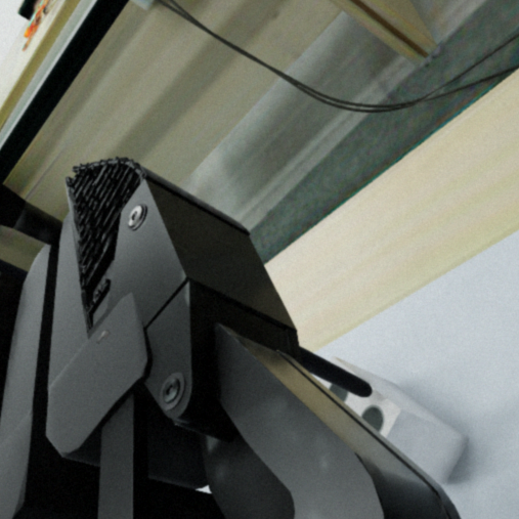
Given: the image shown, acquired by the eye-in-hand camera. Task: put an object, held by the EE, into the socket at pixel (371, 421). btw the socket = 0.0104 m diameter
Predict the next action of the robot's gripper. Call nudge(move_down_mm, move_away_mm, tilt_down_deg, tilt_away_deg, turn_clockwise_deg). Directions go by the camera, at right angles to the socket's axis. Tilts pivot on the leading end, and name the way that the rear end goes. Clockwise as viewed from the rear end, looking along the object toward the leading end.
nudge(9.2, -2.8, 3, 2, 0)

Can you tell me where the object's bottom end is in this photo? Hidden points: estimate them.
[369, 392]

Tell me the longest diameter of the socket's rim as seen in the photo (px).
30

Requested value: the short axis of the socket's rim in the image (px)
22

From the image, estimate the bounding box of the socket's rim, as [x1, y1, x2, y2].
[360, 407, 382, 436]

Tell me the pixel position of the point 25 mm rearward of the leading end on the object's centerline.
[321, 367]

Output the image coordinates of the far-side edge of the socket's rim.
[361, 417]

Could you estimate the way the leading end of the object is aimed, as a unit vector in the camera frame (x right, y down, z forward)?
[0.77, 0.46, 0.44]

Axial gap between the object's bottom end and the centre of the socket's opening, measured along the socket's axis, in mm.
2.7 mm

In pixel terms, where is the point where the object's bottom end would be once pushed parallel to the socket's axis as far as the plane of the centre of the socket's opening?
[374, 394]

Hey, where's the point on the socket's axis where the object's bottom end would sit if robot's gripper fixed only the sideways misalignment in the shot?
[366, 419]
